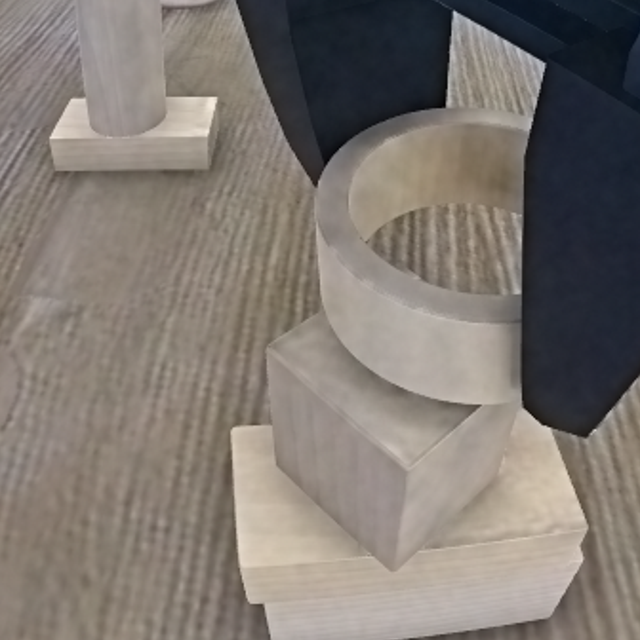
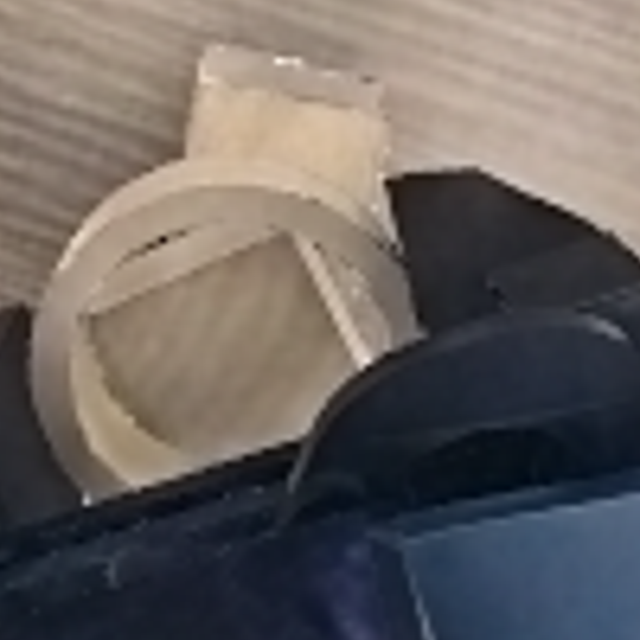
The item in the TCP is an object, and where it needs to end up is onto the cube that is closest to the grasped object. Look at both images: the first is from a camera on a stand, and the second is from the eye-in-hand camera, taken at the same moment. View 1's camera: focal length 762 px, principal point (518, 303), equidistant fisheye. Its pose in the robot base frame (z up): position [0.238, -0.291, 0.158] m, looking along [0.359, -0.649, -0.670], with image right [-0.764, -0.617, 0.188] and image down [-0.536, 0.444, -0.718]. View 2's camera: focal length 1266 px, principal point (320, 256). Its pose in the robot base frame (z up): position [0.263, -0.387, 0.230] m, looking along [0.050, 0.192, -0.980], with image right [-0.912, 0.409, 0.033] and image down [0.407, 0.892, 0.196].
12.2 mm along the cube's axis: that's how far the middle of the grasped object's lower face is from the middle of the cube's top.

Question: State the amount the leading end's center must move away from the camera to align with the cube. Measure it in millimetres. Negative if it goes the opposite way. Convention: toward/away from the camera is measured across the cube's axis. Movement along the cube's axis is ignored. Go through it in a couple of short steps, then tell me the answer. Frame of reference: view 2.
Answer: View 2: leading end at (234, 328), cube at (234, 372)
View 1: leading end at (470, 281), cube at (402, 351)
Let g be the gap along the axis, d the offset away from view 2's camera, and s the offset to the right in view 2
s ≈ -0.7 mm
In view 2 it looks -4.9 mm out along the axis: 0.29 g + 0.96 d + 0.01 s = -4.9
In view 1 it looks 10.8 mm out along the axis: 0.68 g - 0.23 d - 0.7 s = 10.8
Solving: g = 12.2 mm, d = -8.8 mm
=> 8.8
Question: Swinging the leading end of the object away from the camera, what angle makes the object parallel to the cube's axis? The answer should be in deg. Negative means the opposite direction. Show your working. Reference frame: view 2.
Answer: Leading end at (234, 328)
10 mm back along its center line: (233, 359)
If it were straight, that would be at (231, 352)
The difference has a component of 7.0 px away from the camera
At about 9.0 px/mm, that's 7.0 / 9.0 = 0.8 mm
Its tail end leans asin(0.8 / 10) = 5° that way, so its leading end points toward the camera
=> 5
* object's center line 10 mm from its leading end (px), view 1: (477, 226)
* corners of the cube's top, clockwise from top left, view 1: (259, 342), (399, 258), (541, 359), (407, 471)
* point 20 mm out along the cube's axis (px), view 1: (415, 245)
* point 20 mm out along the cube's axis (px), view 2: (228, 424)
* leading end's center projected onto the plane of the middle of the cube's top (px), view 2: (237, 304)
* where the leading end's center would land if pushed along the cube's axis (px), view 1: (458, 341)
